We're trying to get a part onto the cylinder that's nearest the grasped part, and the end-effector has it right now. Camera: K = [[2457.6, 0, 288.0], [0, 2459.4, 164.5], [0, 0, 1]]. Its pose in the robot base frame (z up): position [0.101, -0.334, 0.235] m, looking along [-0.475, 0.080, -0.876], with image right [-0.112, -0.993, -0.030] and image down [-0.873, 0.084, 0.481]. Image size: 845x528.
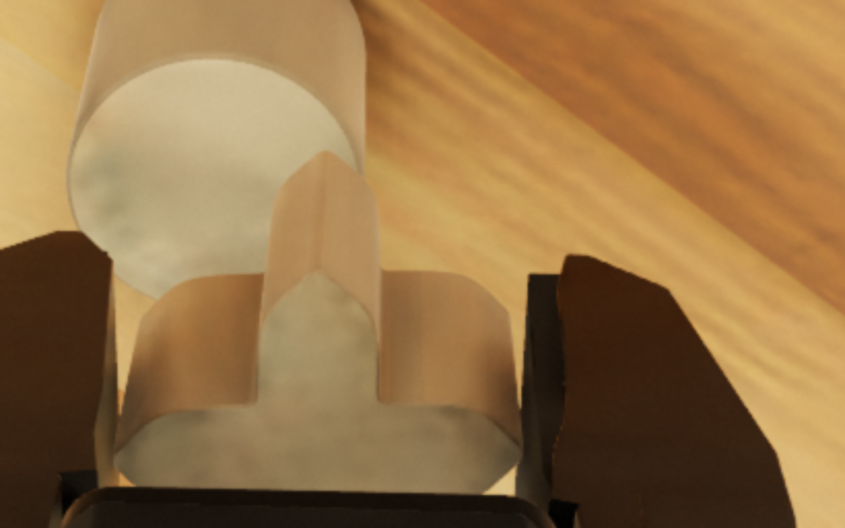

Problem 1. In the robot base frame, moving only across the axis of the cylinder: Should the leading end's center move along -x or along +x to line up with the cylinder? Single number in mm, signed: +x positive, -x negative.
4.3
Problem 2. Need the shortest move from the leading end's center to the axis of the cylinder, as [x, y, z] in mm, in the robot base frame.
[4.3, 10.5, 0.0]
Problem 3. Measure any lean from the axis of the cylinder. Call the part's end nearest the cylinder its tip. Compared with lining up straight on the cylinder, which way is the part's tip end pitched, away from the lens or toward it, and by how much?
Away from the lens, 5°
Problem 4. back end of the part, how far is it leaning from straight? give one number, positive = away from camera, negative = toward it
-5°
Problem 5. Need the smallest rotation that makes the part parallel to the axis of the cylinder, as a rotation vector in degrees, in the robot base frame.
[0, -5, 0]
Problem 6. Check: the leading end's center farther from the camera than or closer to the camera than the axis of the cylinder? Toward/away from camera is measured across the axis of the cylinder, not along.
Farther
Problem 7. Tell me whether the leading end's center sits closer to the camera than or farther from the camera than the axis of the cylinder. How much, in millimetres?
Farther, 2.3 mm
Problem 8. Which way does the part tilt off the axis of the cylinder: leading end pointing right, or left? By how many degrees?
Right, 1°
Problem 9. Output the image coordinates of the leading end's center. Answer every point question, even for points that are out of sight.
[323, 319]
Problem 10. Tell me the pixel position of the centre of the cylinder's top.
[214, 189]
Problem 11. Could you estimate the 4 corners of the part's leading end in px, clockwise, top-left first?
[131, 323], [325, 141], [518, 316], [322, 487]
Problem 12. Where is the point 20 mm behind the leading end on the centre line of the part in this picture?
[318, 430]
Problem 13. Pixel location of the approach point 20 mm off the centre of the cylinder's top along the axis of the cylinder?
[201, 299]
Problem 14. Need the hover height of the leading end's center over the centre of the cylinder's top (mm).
18.2 mm
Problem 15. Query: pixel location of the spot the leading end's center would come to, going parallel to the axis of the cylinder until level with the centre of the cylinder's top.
[327, 218]
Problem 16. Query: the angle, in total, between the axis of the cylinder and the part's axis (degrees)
5°
